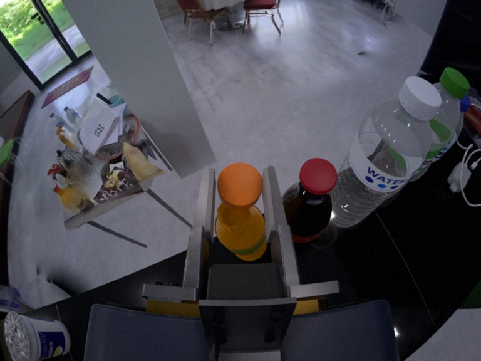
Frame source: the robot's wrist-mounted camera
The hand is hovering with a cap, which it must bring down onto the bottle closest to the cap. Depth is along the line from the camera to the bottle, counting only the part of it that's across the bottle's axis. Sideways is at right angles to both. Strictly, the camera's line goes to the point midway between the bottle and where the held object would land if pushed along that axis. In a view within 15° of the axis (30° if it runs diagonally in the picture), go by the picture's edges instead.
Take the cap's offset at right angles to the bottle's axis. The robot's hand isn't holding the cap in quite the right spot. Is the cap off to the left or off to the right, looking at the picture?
It's off to the right.
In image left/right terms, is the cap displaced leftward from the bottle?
No
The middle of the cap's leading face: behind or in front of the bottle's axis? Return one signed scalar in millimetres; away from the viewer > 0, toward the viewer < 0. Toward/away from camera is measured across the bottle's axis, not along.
11
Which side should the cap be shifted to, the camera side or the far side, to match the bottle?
The camera side, 11 mm.
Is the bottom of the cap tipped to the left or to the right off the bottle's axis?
left
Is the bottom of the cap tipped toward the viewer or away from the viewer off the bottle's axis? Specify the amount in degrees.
12° away
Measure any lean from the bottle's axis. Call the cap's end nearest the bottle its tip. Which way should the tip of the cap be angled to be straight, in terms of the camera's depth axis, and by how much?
Toward the camera, 12°
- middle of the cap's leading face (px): (239, 190)
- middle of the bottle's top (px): (232, 212)
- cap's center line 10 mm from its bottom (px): (239, 186)
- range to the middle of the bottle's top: 18.0 cm
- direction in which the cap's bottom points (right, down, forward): [-0.04, 0.30, 0.95]
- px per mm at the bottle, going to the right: 1.3
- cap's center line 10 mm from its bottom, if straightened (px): (237, 184)
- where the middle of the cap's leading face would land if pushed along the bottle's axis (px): (241, 195)
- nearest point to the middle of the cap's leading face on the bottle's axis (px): (230, 207)
